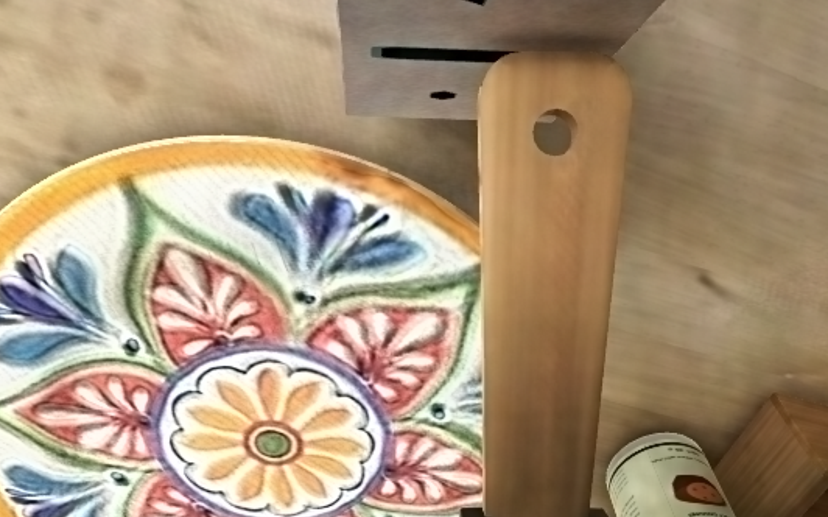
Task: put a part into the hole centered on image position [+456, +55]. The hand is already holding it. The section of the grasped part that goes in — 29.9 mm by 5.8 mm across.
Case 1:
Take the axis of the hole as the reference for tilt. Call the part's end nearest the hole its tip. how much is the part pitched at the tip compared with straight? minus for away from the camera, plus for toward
+3°

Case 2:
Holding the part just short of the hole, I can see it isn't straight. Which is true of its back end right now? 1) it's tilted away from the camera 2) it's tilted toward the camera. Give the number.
1

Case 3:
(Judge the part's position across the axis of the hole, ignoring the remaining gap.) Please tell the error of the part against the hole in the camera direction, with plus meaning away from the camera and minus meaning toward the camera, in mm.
-5.2 mm

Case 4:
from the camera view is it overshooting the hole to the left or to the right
to the right

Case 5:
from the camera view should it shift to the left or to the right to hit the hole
to the left

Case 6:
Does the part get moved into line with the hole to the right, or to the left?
left
